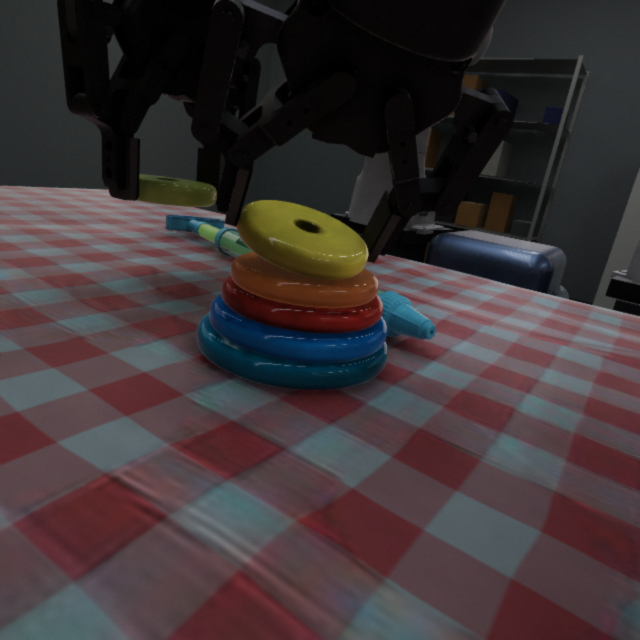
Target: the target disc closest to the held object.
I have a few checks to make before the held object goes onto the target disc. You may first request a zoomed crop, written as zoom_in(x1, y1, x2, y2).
zoom_in(180, 130, 470, 420)
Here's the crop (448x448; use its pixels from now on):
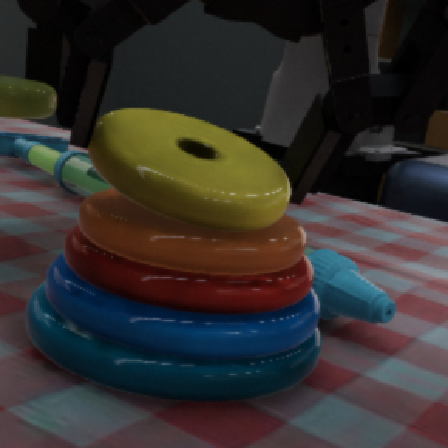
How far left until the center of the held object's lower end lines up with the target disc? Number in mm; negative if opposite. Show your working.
Leading end at [185, 182], target disc at [195, 210]
Gap along the axis ≈ 10.9 mm
Pushed straight on, it lands at [182, 211]
Its miss has a component of 13.3 px left
Scale that way ≈ 2.63 px/mm
Offset = 13.3 / 2.63 = 5.1 mm
So: -5.1
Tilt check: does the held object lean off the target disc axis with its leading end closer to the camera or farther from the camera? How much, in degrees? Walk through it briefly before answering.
If it were straight, the held object would be seen about 80° from end-on
It's seen about 68° from end-on
Its tail end leans 80 - 68 = 12° closer to the camera, so its leading end points farther from the camera
So: 12 degrees farther
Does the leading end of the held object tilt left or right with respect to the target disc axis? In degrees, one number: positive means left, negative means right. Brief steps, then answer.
Leading end at [185, 182]
10 mm back along its center line: [193, 158]
If it were straight, that would be at [189, 156]
The difference has a component of 5.0 px right
At about 2.73 px/mm, that's 5.0 / 2.73 = 1.8 mm
Its tail end leans asin(1.8 / 10) = 10° that way, so its leading end points left
So: 10
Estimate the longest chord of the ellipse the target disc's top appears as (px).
219
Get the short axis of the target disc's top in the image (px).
47
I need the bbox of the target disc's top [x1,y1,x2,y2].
[85, 185, 303, 240]
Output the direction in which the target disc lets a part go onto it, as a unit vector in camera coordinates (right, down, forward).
[-0.14, 0.94, 0.32]
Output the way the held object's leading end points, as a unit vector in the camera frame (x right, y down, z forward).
[-0.32, 0.81, 0.49]
